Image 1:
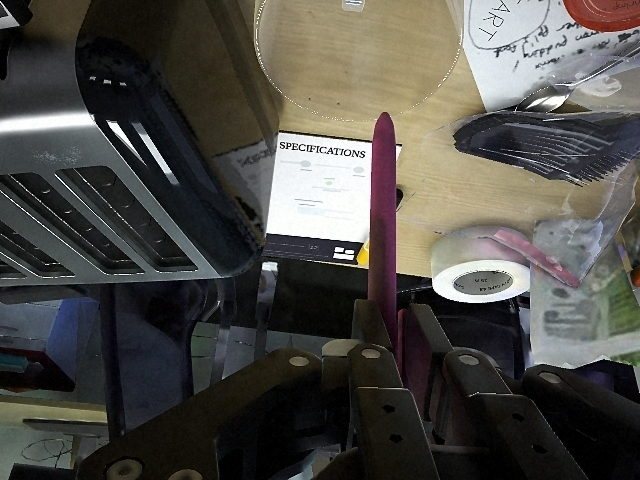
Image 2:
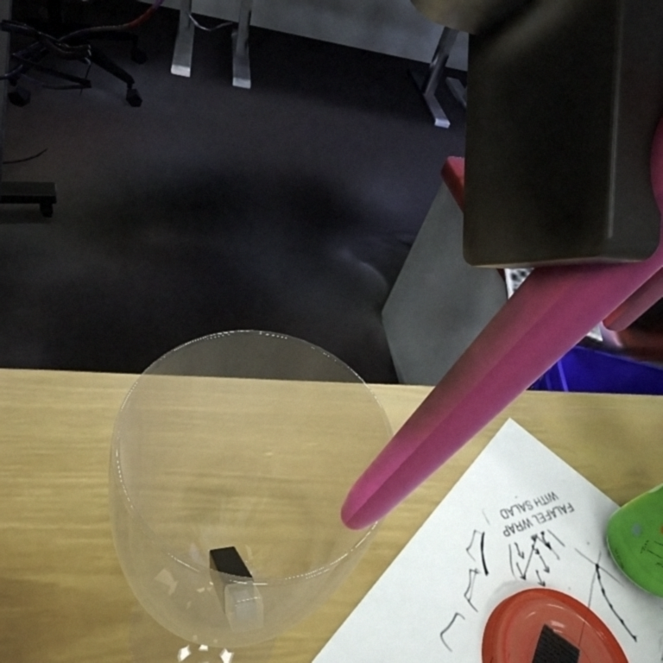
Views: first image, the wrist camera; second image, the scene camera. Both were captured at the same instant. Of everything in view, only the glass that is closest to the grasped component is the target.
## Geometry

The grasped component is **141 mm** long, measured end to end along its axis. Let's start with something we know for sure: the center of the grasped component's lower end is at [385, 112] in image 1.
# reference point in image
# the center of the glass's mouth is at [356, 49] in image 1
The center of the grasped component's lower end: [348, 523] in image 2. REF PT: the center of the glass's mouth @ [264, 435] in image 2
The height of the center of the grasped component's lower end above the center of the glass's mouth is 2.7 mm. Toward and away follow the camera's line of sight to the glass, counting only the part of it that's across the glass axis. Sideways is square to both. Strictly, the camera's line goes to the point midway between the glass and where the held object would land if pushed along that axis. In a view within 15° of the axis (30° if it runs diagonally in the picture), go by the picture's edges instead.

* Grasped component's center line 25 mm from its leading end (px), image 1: [384, 161]

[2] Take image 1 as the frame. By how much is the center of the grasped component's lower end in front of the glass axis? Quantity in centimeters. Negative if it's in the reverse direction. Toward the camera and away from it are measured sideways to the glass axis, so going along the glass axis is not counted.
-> -3.0

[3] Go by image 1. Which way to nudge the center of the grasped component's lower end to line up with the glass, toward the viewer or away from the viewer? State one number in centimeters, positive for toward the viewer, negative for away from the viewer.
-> 3.0
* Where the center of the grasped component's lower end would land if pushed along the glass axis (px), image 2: [345, 527]
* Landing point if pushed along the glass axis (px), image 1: [384, 107]
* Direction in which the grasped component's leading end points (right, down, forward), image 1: [0.07, -0.90, 0.42]
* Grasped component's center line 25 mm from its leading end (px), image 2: [383, 487]
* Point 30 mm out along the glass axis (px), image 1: [355, 107]

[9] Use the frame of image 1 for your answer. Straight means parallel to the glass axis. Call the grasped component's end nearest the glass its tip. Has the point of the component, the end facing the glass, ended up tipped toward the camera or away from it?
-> Toward the camera

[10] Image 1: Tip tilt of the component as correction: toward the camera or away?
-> As correction, the tip should be tilted 5° away from the camera.
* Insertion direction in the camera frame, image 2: [-0.25, 0.66, 0.71]
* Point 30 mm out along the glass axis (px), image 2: [285, 369]

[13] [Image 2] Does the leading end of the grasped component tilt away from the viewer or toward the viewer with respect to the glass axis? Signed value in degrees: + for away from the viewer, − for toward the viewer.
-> 4

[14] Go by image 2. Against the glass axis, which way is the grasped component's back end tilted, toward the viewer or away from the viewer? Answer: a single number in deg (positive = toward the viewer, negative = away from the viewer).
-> 4

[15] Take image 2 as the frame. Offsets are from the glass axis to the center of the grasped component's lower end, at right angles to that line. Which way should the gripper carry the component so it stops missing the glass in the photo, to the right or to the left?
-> It should carry it to the left.

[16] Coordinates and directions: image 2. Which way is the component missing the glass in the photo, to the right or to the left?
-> It's missing it to the right.
